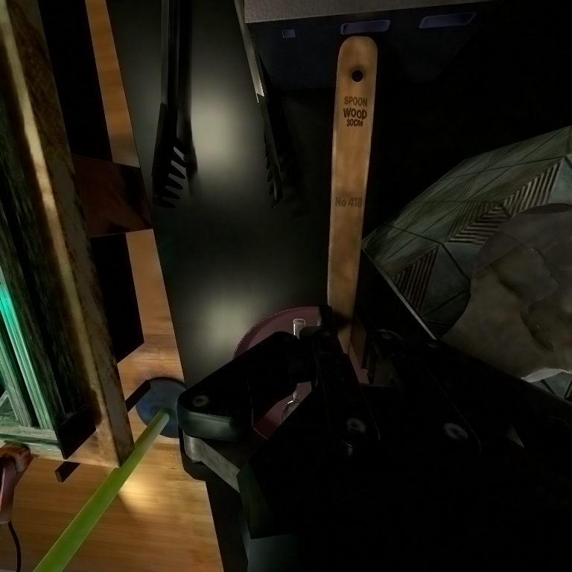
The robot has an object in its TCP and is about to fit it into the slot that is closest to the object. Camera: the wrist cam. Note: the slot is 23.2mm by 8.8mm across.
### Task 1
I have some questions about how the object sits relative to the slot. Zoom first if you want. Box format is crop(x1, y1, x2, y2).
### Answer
crop(210, 0, 440, 230)
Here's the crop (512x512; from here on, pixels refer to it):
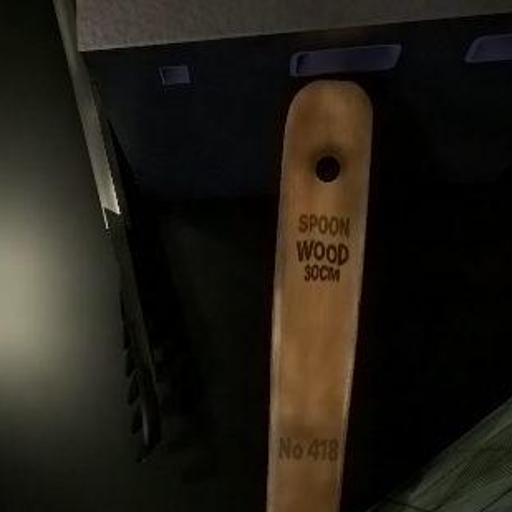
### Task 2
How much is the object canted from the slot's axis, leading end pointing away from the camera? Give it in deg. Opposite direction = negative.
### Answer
12
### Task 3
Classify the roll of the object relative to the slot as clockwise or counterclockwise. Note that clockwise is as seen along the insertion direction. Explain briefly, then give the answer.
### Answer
Across its leading end, its midline runs from [304, 87] to [356, 89]
Matched to the slot, that would run from [304, 90] to [357, 86]
So it's rolled about 6° clockwise
So: Clockwise
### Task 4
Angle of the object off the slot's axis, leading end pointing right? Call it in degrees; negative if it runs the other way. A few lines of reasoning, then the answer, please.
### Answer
Leading end at [330, 88]
50 mm back along its center line: [316, 295]
If it were straight, that would be at [315, 309]
The difference has a component of 0.5 px right
At about 3.82 px/mm, that's 0.5 / 3.82 = 0.1 mm
Its rear end leans asin(0.1 / 50) = 0° that way
So: 0
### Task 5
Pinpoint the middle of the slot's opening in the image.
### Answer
[344, 60]
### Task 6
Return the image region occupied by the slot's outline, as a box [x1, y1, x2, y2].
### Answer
[295, 45, 396, 75]
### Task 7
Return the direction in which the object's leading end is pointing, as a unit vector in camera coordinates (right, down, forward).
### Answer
[0.05, -0.99, -0.09]
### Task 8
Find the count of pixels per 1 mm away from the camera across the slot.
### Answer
2.5
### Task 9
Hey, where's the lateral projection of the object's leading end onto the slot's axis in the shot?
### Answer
[342, 87]
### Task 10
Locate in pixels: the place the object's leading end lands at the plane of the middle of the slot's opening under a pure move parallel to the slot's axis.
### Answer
[332, 62]
